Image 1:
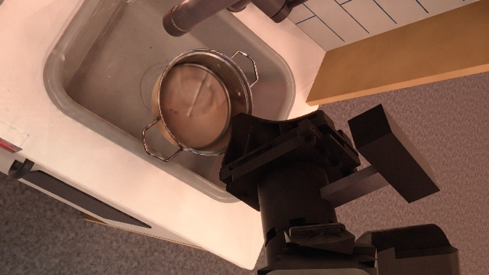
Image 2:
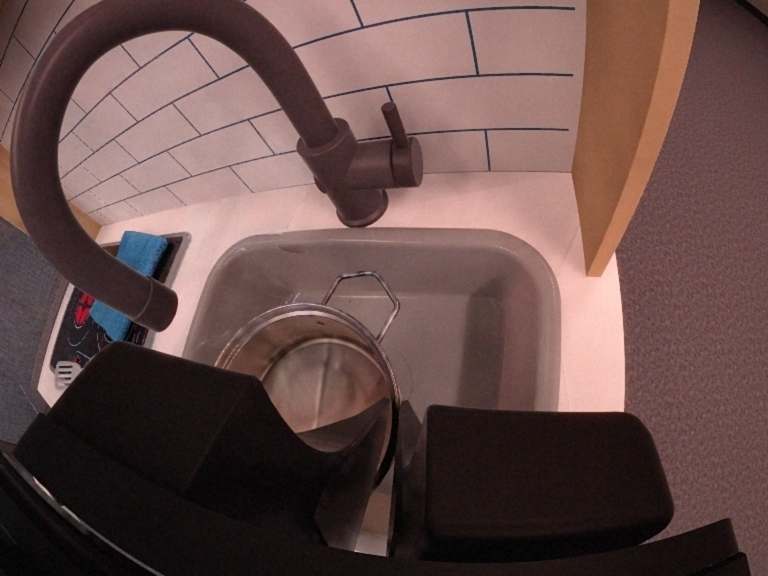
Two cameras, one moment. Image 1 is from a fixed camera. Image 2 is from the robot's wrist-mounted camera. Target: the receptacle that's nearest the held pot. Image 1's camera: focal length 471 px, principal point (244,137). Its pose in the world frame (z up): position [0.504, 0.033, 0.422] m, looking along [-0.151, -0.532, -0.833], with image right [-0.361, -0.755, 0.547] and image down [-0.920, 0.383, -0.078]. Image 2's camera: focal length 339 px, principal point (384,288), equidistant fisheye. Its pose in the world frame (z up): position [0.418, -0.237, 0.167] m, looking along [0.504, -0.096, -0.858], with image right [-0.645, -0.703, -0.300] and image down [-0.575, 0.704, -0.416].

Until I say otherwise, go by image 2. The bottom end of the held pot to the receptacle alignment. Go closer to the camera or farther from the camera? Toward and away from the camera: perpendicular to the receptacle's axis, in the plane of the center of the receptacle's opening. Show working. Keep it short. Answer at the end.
Image 2: leading end at (319,419), receptacle at (320,368)
Image 1: leading end at (192,106), receptacle at (192,80)
Let g be the gap along the axis, d the offset away from image 2's camera, and s the offset downward in image 2
s ≈ 25.5 mm
In image 2 it looks -9.7 mm out along the axis: 0.51 g + 0.85 d - 0.12 s = -9.7
In image 1 it looks -9.1 mm out along the axis: 0.49 g - 0.45 d - 0.75 s = -9.1
Solving: g = 8.6 mm, d = -13.0 mm
Answer: farther

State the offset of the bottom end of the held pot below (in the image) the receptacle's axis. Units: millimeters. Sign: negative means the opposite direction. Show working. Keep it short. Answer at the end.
Leading end at (319,419), receptacle at (320,368)
Gap along the axis ≈ 8.4 mm
Pushed straight in, it lands at (327,420)
Its miss has a component of 47.1 px down in the image
Scale that way ≈ 1.85 px/mm
Offset = 47.1 / 1.85 = 25.5 mm
Answer: 25.5

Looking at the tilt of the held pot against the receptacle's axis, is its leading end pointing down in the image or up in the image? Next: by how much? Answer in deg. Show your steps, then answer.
Leading end at (319,419)
30 mm back along its center line: (286,412)
If it were straight, that would be at (286,413)
The difference has a component of 0.3 px up in the image
At about 2.3 px/mm, that's 0.3 / 2.3 = 0.1 mm
Its tail end leans asin(0.1 / 30) = 0° that way
Answer: 0 deg
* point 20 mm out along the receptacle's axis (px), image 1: (201,76)
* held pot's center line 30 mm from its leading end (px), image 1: (207,102)
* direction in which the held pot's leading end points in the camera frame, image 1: [-0.55, 0.08, 0.83]
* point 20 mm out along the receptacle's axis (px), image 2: (301,360)
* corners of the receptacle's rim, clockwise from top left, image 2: (226,244), (539,239), (511,563), (165,450)
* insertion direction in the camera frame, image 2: [0.30, 0.42, 0.86]
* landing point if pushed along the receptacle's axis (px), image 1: (188,107)

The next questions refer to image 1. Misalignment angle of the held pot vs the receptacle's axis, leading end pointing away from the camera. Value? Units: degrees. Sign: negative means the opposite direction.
0

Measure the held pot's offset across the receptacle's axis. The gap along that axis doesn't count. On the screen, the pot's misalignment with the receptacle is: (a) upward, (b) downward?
(b) downward

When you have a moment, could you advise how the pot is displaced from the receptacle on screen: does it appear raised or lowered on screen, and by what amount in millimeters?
Lowered, 25.0 mm
